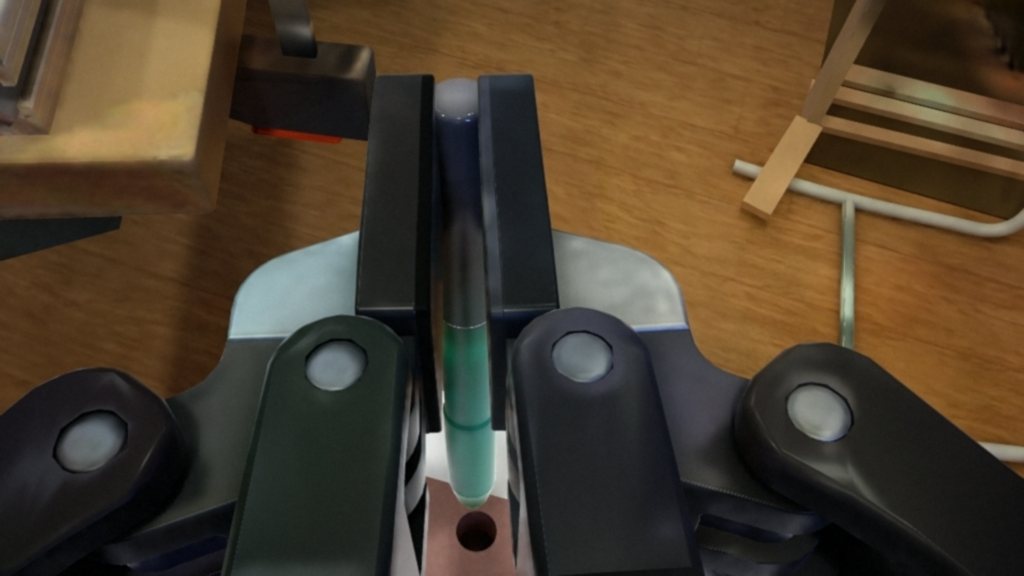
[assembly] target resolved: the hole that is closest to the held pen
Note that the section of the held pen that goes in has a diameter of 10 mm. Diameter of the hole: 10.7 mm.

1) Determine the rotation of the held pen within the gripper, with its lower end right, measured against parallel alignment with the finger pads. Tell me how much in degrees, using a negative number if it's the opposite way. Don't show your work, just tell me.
0
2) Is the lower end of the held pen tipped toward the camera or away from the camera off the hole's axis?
toward
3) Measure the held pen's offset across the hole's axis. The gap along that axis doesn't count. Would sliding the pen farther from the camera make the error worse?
No
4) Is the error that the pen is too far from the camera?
No
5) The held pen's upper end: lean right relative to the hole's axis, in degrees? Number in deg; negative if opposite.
-2
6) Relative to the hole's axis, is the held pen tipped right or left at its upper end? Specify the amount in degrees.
left, 2°
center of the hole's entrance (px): [476, 531]
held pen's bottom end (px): [473, 503]
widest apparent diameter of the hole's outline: 41 px
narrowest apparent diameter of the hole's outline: 40 px
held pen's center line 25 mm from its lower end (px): [471, 450]
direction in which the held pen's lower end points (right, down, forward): [-0.02, 0.62, 0.78]
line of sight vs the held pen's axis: 24°
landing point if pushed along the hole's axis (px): [471, 545]
